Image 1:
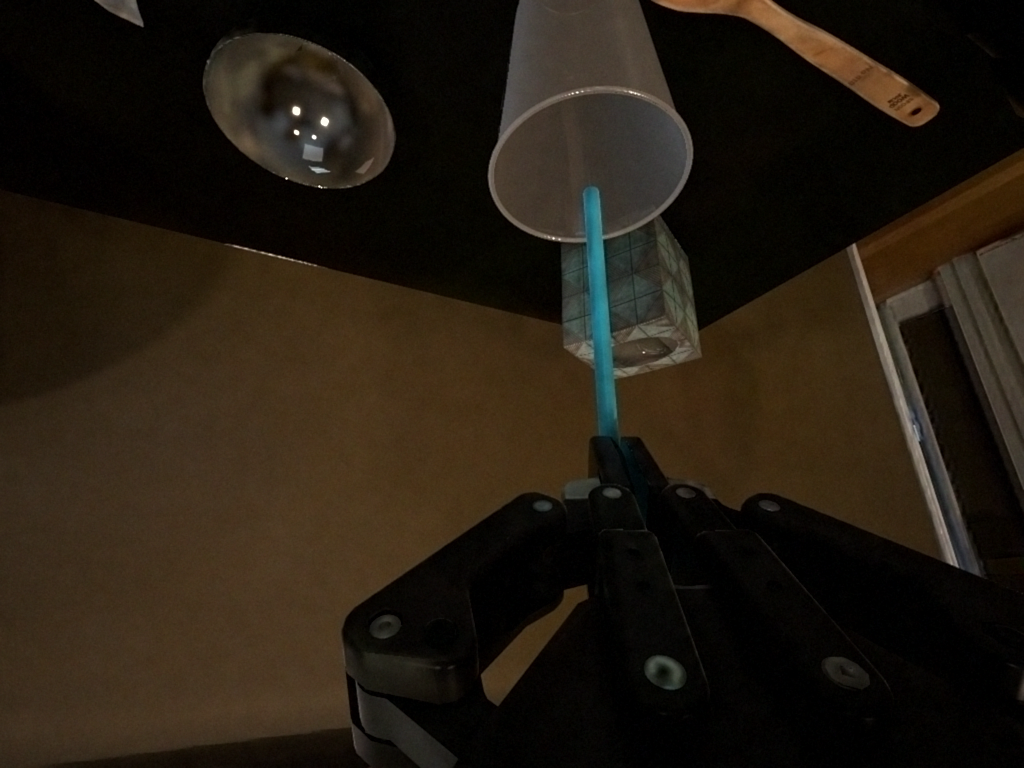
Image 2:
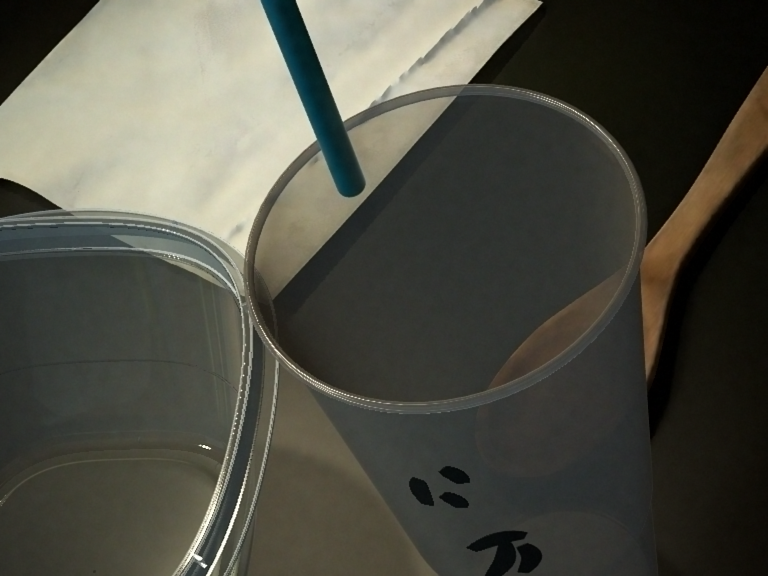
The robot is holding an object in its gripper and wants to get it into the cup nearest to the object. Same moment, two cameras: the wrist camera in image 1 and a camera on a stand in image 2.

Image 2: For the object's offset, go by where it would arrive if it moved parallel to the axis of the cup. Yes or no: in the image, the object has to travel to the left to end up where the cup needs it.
No
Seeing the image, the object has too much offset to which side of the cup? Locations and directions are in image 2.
The left
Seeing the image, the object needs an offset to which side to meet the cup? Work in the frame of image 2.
The right
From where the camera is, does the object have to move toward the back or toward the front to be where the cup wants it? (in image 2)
front
